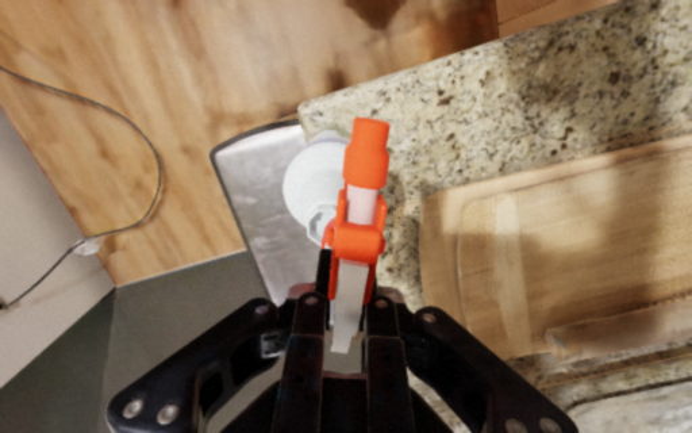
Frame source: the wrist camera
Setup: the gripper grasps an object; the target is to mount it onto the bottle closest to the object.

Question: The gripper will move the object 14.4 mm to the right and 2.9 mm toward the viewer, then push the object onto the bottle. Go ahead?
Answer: No. That move goes the wrong way. Tilt the object's back end 2 deg to the right, pivoting on its leading end. Shift the object 14.4 mm to the left and 2.9 mm toward the viewer. Then guide it straight on.
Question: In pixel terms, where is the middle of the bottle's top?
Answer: (326,228)
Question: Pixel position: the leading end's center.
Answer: (348,237)
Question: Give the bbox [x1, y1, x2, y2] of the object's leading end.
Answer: [322, 213, 374, 260]
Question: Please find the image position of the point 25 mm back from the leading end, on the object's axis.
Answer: (348,256)
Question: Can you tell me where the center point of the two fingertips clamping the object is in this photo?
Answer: (347,265)
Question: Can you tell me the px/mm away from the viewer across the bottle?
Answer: 1.4
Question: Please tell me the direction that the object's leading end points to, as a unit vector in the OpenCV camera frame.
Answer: [0.02, -0.36, 0.93]
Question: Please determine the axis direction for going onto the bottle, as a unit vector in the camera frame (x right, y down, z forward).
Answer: [-0.02, -0.36, 0.93]
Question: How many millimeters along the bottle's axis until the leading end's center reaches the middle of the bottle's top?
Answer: 8.0 mm
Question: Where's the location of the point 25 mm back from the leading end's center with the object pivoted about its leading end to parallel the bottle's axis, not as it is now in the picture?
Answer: (349,256)
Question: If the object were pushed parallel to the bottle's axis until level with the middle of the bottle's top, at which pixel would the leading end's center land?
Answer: (348,232)
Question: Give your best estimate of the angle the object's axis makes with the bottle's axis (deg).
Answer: 2 deg
